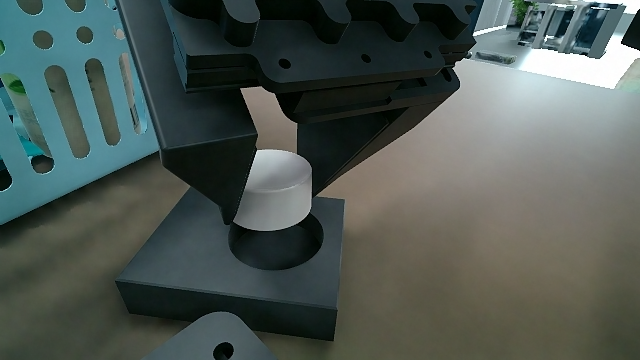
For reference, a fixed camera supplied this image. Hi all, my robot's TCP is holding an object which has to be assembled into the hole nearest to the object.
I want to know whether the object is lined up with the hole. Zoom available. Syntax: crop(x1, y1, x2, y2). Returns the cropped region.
crop(190, 100, 400, 310)
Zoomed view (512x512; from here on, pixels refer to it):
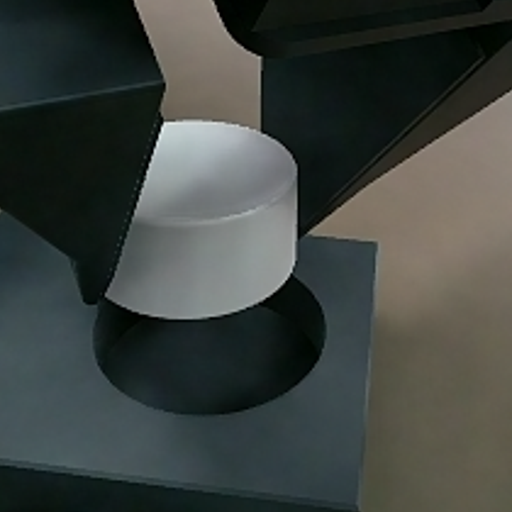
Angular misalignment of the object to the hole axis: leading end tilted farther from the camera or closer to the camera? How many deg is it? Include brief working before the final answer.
If it were straight, the object would be seen about 52° from end-on
It's seen about 55° from end-on
Its rear end leans 55 - 52 = 3° farther from the camera, so its leading end points closer to the camera
Answer: Closer, 3°
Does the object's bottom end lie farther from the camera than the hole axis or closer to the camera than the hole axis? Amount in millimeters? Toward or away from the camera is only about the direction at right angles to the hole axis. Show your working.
Leading end at [193, 254], hole at [211, 325]
Gap along the axis ≈ 5.3 mm
Pushed straight in, it lands at [194, 276]
Its miss has a component of 49.7 px farther from the camera
Scale that way ≈ 3.49 px/mm
Offset = 49.7 / 3.49 = 14.2 mm
Answer: Farther, 14.2 mm
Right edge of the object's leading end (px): [294, 249]
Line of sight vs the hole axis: 47°
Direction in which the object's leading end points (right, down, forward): [-0.04, 0.86, 0.50]
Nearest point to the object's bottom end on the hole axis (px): [210, 302]
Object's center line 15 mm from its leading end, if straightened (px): [190, 189]
